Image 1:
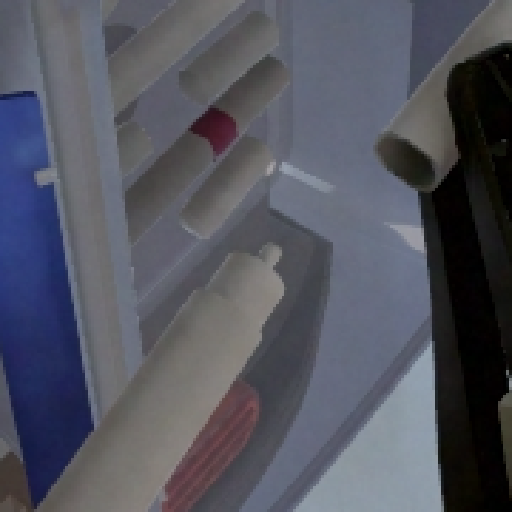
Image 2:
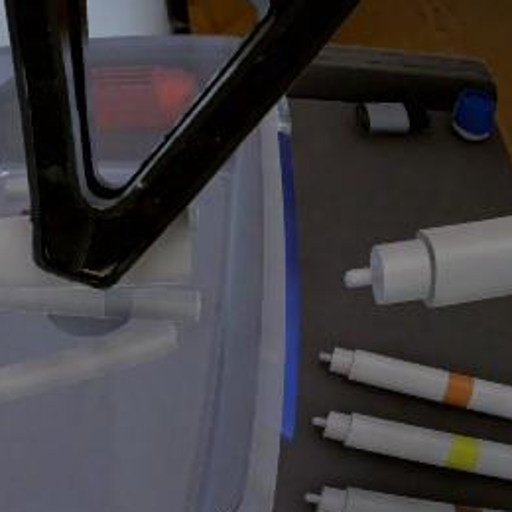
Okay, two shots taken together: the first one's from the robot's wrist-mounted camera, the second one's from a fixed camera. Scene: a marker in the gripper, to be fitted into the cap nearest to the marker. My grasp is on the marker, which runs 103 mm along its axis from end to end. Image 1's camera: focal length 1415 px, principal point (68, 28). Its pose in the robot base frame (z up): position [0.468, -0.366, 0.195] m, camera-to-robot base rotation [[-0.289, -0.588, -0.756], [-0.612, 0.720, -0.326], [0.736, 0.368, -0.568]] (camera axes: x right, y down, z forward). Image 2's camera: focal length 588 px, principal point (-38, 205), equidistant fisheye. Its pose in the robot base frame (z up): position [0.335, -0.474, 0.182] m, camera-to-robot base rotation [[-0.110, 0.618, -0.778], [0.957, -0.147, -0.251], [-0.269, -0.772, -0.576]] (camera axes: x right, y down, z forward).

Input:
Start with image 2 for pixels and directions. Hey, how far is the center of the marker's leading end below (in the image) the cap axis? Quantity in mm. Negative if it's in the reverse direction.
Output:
8.1
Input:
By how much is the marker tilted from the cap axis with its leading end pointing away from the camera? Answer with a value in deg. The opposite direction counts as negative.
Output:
6
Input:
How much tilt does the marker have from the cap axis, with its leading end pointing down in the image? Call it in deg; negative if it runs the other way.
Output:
2
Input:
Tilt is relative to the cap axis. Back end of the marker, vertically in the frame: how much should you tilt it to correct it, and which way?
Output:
2°, down
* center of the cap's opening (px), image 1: (406, 162)
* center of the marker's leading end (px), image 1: (276, 245)
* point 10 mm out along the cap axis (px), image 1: (373, 203)
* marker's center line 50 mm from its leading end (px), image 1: (98, 501)
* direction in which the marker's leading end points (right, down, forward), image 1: [0.58, -0.65, 0.50]
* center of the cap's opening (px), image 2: (189, 243)
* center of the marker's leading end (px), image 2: (344, 279)
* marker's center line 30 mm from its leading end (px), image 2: (491, 258)
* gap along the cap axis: 28.2 mm
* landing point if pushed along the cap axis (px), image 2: (191, 290)
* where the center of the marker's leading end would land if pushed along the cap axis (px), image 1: (374, 127)
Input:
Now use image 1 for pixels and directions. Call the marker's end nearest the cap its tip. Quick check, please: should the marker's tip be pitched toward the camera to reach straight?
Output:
Yes
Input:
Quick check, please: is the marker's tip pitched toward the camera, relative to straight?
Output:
No
